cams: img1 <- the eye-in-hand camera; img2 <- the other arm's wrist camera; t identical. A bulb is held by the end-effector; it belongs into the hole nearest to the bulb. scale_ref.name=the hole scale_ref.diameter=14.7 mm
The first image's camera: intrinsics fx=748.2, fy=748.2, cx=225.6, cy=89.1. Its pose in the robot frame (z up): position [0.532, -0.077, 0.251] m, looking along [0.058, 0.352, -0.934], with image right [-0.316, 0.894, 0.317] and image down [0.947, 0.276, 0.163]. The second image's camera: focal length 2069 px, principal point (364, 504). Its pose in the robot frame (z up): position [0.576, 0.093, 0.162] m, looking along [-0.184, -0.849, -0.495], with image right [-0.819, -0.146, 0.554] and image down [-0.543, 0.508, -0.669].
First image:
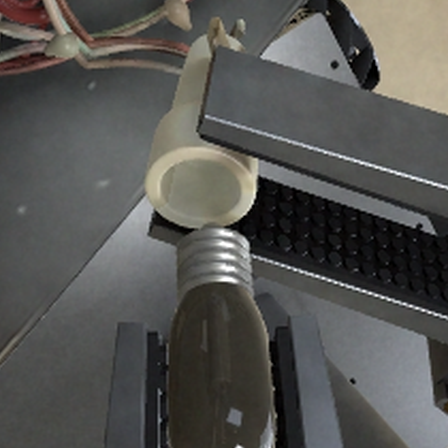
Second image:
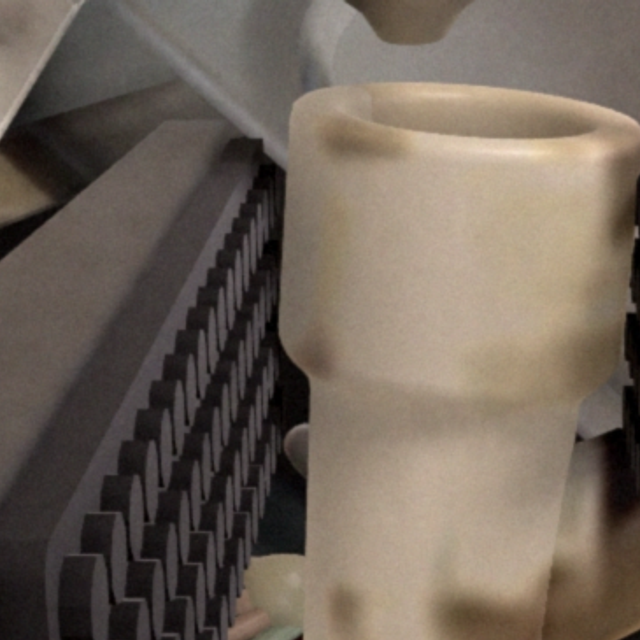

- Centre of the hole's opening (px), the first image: (199, 191)
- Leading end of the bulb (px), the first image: (211, 227)
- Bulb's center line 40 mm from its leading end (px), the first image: (223, 444)
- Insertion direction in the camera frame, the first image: [0.06, -0.57, 0.82]
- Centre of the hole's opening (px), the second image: (468, 111)
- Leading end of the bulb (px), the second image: (411, 38)
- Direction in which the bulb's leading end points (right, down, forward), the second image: [0.03, 0.87, 0.50]
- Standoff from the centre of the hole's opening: 4.6 mm
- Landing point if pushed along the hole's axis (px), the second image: (405, 118)
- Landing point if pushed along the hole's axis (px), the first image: (213, 210)

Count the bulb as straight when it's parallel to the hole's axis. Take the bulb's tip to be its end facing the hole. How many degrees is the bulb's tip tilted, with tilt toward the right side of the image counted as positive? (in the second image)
5°

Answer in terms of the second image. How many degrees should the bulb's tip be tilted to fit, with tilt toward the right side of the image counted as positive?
-5°

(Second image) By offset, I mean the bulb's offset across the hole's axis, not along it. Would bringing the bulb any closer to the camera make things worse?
Yes

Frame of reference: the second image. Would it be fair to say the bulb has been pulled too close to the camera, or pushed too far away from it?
pulled

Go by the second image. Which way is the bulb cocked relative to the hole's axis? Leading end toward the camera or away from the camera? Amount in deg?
Away, 9°

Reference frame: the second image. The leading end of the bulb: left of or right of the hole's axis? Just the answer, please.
Left

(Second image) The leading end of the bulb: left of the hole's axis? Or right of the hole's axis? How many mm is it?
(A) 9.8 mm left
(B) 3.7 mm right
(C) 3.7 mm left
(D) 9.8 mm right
C

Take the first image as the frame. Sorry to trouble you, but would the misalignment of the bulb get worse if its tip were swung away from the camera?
No

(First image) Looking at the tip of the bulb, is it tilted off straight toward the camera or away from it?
Toward
